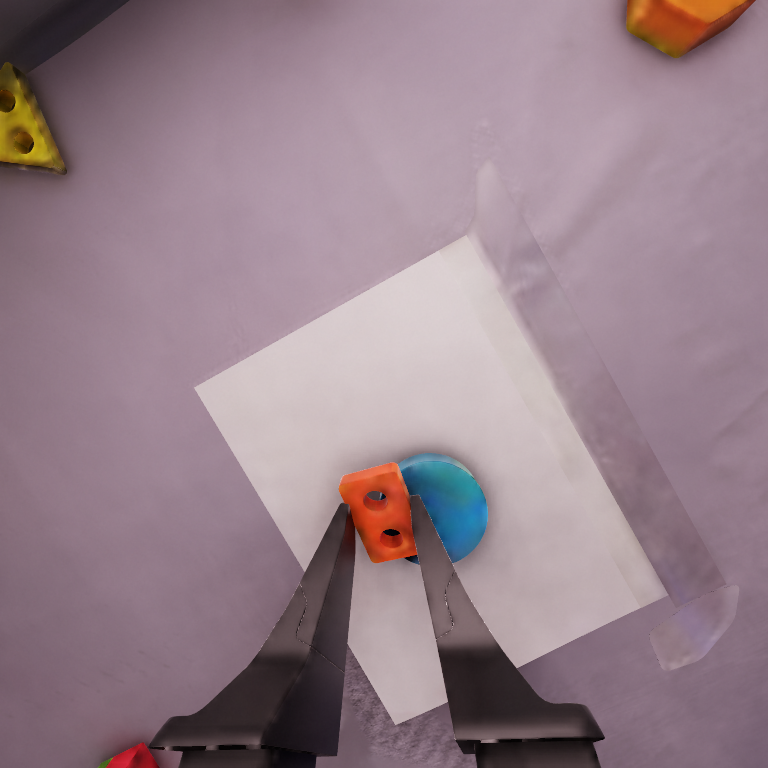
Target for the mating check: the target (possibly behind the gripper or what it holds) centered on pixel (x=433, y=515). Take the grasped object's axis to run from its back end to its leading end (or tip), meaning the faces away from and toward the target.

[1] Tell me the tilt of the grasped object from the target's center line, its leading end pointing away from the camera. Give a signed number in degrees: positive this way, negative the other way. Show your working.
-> If it were straight, the grasped object would be seen about 25° from end-on
It's seen about 40° from end-on
Its back end leans 40 - 25 = 15° further from the camera, so its leading end points nearer to the camera
Answer: -15

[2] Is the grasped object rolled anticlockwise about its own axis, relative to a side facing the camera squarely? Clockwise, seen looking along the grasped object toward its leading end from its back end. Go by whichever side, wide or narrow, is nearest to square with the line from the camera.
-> Yes

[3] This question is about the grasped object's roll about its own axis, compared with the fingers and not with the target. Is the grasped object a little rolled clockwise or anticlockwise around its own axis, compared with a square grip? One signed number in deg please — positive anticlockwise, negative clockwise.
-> +9

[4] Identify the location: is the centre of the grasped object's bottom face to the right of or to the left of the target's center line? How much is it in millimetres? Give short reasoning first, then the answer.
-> Leading end at (384, 508), target at (433, 515)
Gap along the axis ≈ 9.7 mm
Pushed straight on, it lands at (385, 499)
Its miss has a component of 46.2 px to the left
Scale that way ≈ 2.12 px/mm
Offset = 46.2 / 2.12 = 21.8 mm
Answer: Left, 21.8 mm

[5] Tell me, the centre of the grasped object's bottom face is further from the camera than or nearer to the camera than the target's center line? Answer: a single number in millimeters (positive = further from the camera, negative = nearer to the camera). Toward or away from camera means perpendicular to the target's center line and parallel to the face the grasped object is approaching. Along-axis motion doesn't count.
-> -9.1
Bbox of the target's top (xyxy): [378, 461, 488, 567]
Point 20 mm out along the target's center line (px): (438, 538)
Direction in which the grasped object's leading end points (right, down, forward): [0.06, -0.32, 0.94]
